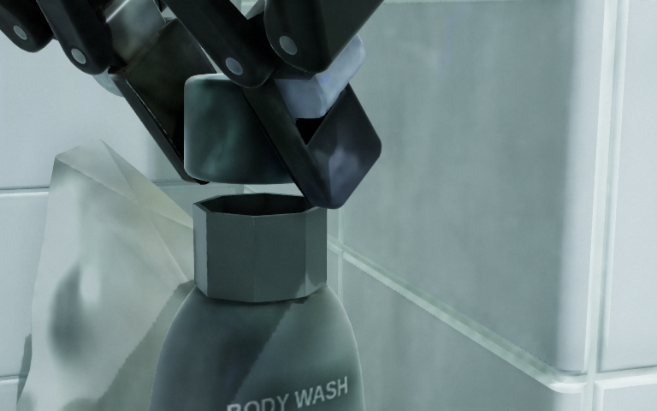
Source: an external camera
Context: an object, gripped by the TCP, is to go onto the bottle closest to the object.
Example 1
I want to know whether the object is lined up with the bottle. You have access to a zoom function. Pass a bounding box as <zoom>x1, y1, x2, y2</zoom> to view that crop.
<zoom>130, 60, 400, 330</zoom>
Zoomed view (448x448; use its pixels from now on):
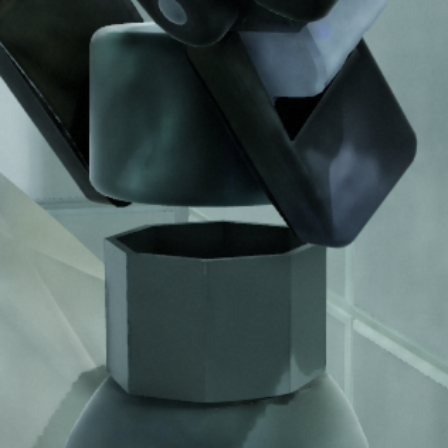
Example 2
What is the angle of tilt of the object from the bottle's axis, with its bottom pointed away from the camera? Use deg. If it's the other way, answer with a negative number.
-1
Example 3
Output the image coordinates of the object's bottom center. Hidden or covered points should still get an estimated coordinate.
[218, 191]
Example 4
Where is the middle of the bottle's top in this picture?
[214, 238]
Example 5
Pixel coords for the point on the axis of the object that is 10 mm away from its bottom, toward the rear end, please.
[218, 121]
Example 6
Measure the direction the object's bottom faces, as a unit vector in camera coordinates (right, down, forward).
[-0.02, 0.99, 0.17]
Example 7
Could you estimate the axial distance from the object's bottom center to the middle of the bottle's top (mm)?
7
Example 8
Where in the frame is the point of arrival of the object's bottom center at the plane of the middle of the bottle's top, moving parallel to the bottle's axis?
[218, 236]
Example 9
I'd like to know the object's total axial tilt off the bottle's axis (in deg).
1
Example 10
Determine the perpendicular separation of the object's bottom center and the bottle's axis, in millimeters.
2
